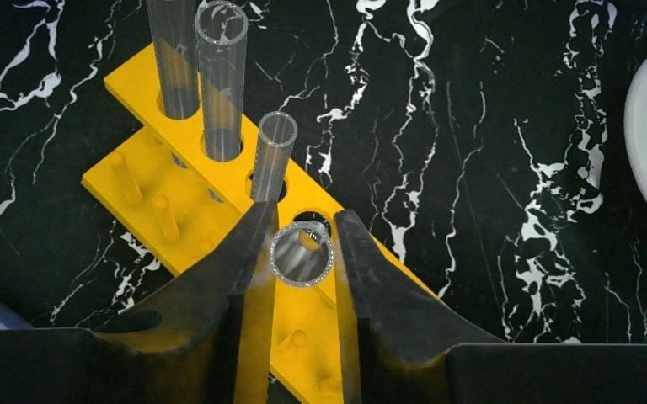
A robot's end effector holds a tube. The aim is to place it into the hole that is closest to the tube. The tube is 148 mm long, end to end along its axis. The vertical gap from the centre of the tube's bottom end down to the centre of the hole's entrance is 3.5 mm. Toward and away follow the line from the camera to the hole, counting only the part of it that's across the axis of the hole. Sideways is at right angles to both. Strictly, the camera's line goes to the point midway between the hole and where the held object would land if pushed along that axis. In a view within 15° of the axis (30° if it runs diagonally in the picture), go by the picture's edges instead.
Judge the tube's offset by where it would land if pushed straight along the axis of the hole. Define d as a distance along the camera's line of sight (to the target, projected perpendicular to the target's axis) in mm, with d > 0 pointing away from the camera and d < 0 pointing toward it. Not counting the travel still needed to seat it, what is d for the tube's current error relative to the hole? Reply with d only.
-4.8
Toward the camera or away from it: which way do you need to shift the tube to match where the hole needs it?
Away
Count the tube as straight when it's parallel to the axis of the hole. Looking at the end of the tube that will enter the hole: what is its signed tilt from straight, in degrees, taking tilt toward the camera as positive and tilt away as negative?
-18.9°
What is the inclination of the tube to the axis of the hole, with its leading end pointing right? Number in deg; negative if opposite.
0.3
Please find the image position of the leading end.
[312, 236]
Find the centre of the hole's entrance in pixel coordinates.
[312, 227]
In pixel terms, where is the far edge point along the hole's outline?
[322, 209]
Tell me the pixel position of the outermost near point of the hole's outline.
[302, 246]
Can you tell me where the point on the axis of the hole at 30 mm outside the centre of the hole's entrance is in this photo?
[321, 209]
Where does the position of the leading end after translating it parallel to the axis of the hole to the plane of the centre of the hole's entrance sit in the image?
[311, 237]
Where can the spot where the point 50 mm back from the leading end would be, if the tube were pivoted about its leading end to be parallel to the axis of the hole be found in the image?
[330, 204]
